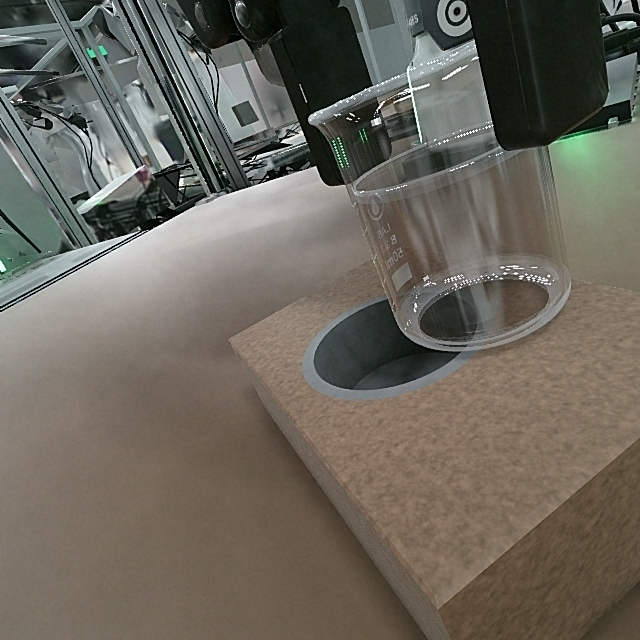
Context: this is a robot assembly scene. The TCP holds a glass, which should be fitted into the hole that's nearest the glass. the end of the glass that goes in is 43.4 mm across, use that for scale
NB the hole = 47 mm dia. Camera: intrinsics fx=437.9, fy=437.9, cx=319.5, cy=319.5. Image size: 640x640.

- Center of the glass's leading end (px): [480, 310]
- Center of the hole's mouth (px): [390, 335]
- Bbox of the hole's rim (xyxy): [313, 292, 477, 389]
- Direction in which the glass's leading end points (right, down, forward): [0.38, 0.83, 0.40]
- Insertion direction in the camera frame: [0.36, 0.83, 0.42]
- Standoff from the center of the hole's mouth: 0.8 mm
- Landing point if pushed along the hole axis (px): [481, 313]

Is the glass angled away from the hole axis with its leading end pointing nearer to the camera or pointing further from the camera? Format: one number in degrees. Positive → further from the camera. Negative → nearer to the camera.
-1

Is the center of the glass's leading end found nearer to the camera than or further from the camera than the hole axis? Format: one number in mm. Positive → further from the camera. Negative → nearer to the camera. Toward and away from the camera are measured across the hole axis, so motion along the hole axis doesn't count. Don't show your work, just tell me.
-1.6

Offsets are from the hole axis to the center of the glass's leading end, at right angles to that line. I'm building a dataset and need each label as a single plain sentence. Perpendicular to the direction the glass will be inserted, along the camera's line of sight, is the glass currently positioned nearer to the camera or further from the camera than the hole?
It is positioned nearer to the camera.

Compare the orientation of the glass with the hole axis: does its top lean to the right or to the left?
Left

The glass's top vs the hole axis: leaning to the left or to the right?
Left
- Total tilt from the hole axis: 2 degrees
